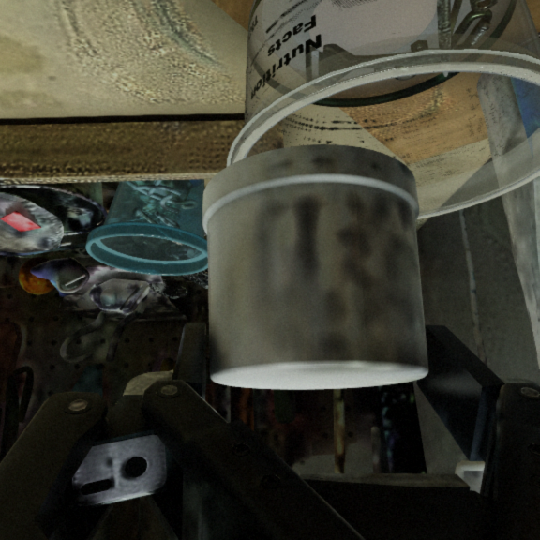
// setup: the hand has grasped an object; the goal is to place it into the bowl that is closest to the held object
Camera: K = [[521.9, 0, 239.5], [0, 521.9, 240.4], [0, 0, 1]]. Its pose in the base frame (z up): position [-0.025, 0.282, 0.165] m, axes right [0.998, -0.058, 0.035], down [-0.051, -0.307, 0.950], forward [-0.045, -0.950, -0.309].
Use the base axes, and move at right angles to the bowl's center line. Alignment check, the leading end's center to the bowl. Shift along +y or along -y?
-y

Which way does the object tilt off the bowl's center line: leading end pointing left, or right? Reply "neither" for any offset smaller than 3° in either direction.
neither

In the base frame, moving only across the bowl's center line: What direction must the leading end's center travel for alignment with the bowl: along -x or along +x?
+x

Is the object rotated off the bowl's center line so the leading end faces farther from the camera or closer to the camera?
farther

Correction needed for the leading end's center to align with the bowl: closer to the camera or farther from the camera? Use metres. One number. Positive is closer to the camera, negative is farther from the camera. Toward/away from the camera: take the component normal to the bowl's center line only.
-0.0074

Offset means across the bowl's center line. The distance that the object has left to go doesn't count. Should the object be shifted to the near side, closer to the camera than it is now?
No

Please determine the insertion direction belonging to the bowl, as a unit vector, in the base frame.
[0.00, 0.00, -1.00]

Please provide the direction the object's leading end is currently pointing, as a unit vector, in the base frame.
[0.02, -0.05, -1.00]

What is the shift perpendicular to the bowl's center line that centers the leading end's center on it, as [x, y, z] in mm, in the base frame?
[30.2, -2.0, 0.0]

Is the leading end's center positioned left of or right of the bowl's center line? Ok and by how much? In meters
0.0293 m left

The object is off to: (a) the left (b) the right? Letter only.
a

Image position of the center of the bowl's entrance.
[391, 168]

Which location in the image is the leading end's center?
[307, 199]

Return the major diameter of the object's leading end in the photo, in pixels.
213

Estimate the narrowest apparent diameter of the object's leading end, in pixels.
92

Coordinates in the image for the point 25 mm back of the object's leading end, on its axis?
[311, 270]

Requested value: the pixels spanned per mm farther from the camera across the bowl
1.2

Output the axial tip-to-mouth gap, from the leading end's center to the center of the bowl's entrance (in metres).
0.0109

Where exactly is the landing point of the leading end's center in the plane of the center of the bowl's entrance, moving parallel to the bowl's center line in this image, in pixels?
[304, 170]
